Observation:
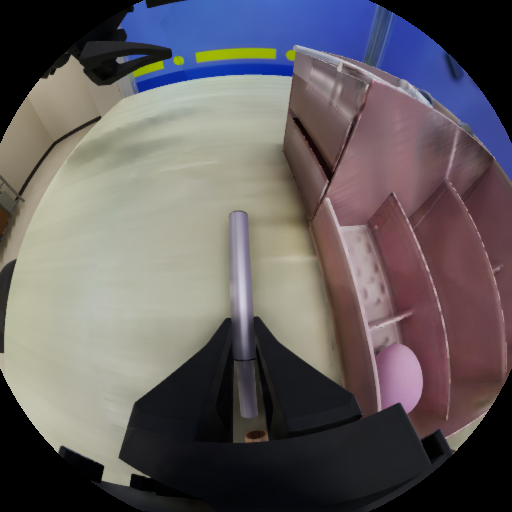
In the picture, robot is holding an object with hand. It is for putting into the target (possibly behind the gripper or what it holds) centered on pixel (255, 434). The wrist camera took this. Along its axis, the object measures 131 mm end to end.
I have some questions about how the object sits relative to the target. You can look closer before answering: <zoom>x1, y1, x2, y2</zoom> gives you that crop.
<zoom>200, 350, 300, 450</zoom>
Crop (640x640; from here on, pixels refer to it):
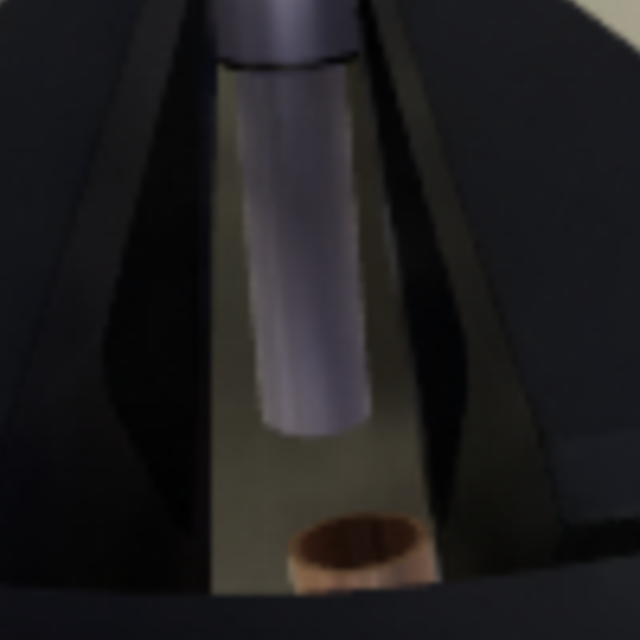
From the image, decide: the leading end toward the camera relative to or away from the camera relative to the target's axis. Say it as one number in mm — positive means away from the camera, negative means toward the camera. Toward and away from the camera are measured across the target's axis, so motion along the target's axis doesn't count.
3.2
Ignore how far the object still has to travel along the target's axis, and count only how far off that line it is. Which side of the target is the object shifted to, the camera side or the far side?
The far side, 3.2 mm.
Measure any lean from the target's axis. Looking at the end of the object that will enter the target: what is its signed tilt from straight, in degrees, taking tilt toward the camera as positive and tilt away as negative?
-4°
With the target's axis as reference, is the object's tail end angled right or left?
Right
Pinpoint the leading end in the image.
(316, 413)
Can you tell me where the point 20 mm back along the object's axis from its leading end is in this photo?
(300, 230)
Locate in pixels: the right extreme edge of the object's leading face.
(369, 409)
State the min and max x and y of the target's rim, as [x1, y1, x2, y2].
[297, 515, 418, 569]
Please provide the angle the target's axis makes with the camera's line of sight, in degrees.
61
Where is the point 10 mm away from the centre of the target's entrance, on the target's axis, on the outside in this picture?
(342, 457)
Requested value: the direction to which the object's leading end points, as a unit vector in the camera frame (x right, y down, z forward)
[0.07, 0.94, -0.34]
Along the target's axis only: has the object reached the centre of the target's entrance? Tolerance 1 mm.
No
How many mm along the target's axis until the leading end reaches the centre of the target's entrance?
13.8 mm
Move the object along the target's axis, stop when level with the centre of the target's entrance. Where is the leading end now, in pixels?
(337, 529)
